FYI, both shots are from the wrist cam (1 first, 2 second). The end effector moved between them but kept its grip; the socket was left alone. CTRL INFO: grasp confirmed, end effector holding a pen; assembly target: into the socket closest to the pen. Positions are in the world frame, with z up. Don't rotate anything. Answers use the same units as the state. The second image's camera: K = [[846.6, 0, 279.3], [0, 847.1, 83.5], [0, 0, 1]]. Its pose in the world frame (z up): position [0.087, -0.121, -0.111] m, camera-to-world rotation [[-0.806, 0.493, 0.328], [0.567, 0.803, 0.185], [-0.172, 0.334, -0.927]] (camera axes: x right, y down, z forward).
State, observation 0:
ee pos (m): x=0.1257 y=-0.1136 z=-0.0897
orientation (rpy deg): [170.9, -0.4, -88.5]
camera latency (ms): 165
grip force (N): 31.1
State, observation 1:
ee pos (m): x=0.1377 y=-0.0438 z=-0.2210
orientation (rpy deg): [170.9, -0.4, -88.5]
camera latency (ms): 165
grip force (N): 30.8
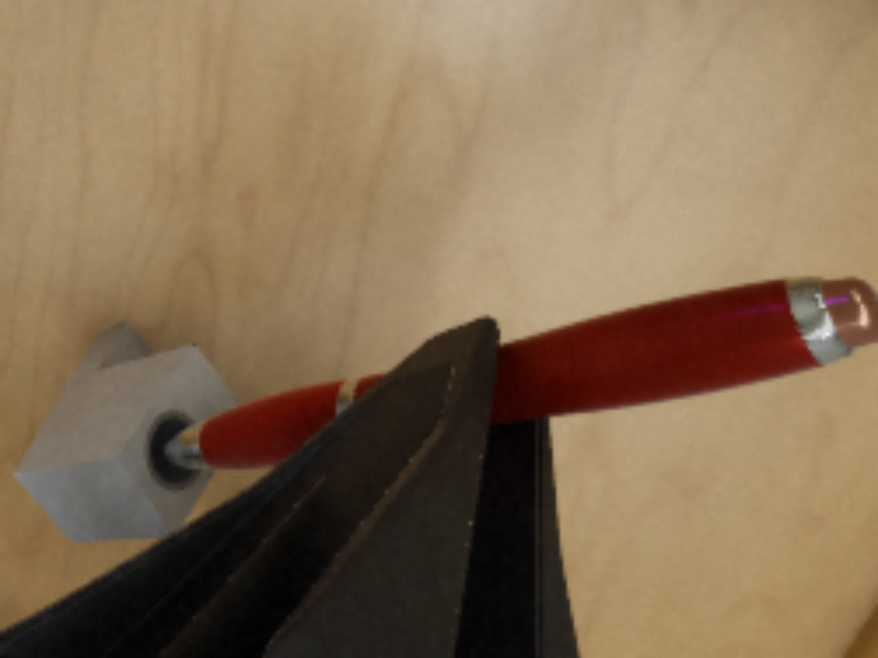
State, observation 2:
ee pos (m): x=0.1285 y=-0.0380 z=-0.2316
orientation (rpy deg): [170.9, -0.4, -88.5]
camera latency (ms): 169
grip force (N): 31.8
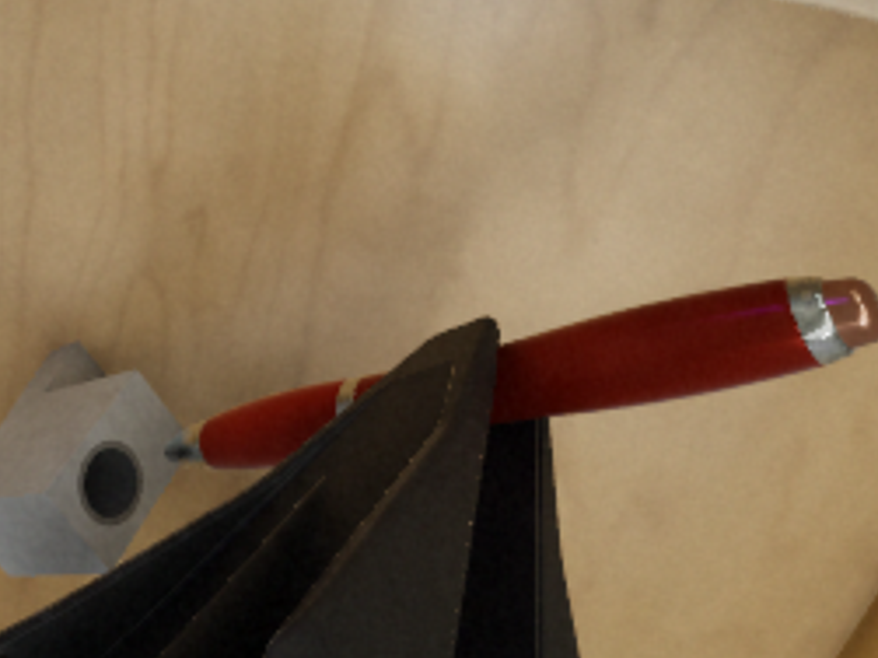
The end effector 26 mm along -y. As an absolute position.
x=0.1285 y=-0.0640 z=-0.2316
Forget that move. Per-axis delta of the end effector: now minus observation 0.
x=0.0028 y=0.0756 z=-0.1419
